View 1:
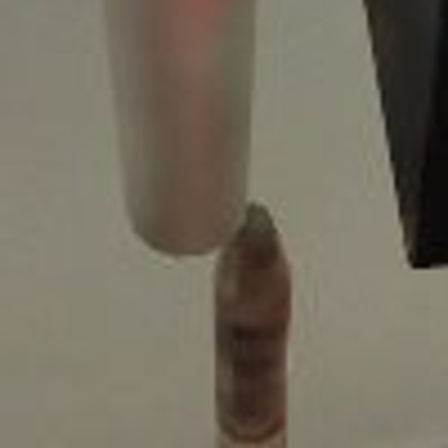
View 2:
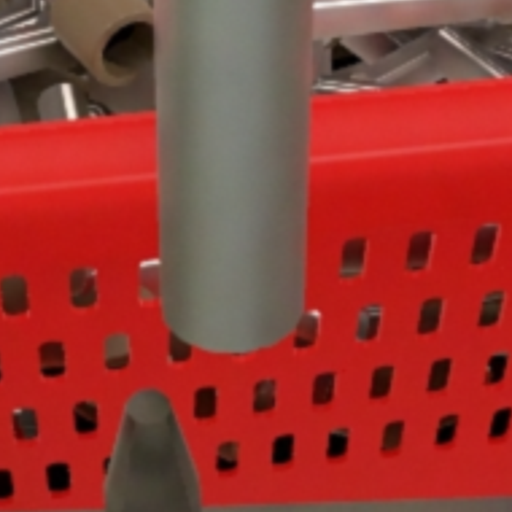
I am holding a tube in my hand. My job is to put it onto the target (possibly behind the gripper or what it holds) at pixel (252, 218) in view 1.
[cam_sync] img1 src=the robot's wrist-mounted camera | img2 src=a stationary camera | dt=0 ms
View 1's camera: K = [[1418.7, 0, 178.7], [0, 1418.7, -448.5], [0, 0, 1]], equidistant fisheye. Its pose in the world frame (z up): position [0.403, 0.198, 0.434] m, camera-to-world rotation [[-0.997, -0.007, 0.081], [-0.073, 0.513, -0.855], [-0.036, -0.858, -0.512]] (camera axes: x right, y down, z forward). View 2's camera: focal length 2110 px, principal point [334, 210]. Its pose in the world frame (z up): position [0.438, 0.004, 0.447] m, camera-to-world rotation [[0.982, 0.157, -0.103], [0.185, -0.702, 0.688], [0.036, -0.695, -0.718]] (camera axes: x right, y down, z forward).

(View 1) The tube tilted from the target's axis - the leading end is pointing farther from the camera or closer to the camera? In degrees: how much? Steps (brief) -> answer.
Leading end at [186, 203]
30 mm back along its center line: [181, 50]
If it were straight, that would be at [174, 11]
The difference has a component of 36.6 px closer to the camera
At about 9.1 px/mm, that's 36.6 / 9.1 = 4.0 mm
Its top leans asin(4.0 / 30) = 8° that way, so its leading end points farther from the camera
=> Farther, 8 degrees
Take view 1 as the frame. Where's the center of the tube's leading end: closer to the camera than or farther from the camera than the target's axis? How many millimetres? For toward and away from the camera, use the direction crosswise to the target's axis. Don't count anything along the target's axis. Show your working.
View 1: leading end at [186, 203], target at [252, 218]
View 2: leading end at [232, 305], target at [149, 406]
Let g be the gap along the axis, d the offset away from view 1's camera, and s the offset to the right in view 1
s ≈ -6.7 mm
In view 1 it looks 1.5 mm out along the axis: 0.53 g + 0.85 d + 0.03 s = 1.5
In view 2 it looks 8.1 mm out along the axis: 0.63 g - 0.76 d + 0.16 s = 8.1
Solving: g = 9.7 mm, d = -4.0 mm
=> Closer, 4.0 mm
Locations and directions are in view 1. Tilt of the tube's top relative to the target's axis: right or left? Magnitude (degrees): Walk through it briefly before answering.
Leading end at [186, 203]
30 mm back along its center line: [181, 50]
If it were straight, that would be at [174, 11]
The difference has a component of 6.1 px right
At about 12.08 px/mm, that's 6.1 / 12.08 = 0.5 mm
Its top leans asin(0.5 / 30) = 1° that way, so its leading end points left
=> Right, 1 degree
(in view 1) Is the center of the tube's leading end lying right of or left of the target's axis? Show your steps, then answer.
Leading end at [186, 203], target at [252, 218]
Gap along the axis ≈ 9.7 mm
Pushed straight on, it lands at [189, 252]
Its miss has a component of 63.7 px left
Scale that way ≈ 9.57 px/mm
Offset = 63.7 / 9.57 = 6.7 mm
=> Left
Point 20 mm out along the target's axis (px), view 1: [252, 109]
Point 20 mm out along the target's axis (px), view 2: [142, 249]
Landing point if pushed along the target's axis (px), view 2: [232, 378]
